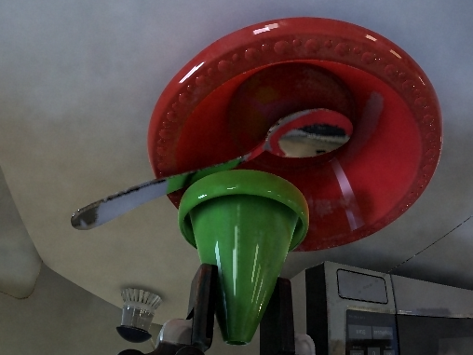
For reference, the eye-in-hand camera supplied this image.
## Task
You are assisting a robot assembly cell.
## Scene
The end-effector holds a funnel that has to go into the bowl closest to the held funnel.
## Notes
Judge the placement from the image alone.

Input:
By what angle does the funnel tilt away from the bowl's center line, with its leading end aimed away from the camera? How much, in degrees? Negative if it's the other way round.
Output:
0
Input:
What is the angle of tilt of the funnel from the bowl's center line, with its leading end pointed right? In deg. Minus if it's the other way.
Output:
-1
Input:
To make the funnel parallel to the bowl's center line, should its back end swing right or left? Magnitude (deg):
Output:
left, 1°
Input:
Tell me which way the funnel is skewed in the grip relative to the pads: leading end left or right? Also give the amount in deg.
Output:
0°
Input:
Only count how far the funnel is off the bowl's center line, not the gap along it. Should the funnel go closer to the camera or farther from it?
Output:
Closer
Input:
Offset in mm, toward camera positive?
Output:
-22.8 mm
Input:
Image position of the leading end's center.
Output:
[243, 213]
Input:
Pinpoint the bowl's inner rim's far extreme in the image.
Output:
[293, 249]
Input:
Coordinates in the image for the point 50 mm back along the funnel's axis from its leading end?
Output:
[239, 301]
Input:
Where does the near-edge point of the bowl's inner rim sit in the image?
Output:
[306, 46]
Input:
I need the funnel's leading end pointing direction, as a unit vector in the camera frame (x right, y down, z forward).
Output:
[0.11, -0.79, 0.61]
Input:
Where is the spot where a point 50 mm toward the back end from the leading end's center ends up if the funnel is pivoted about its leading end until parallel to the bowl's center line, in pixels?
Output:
[237, 301]
